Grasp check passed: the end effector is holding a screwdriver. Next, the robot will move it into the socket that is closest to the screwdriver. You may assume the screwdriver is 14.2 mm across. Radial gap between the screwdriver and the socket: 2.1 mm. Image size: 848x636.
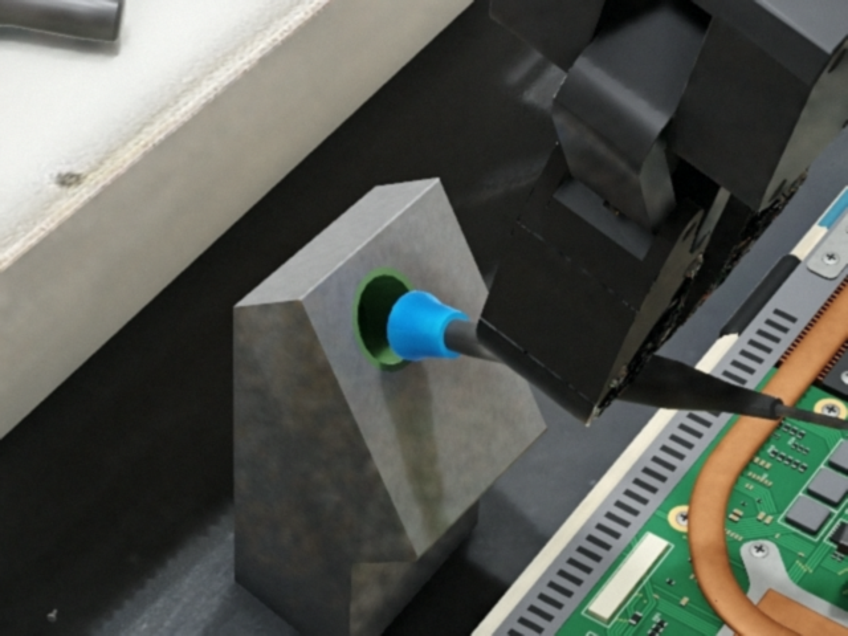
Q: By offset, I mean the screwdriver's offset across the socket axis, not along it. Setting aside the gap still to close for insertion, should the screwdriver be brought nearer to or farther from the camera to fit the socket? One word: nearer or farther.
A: nearer
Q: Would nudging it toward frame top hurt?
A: No
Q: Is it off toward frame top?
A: No
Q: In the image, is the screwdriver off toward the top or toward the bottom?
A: Bottom
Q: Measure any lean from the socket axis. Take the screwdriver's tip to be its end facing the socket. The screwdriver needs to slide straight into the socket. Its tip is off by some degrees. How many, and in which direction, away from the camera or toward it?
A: 4 degrees, away from the camera.
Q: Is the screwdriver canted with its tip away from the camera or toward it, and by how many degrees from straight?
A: Tip away from the camera, 4°
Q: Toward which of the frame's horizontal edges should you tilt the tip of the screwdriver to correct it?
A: Toward the bottom edge
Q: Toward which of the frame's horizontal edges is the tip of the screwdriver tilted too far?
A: Toward the top edge
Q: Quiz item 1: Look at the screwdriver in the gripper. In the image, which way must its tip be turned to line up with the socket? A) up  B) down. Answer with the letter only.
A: B
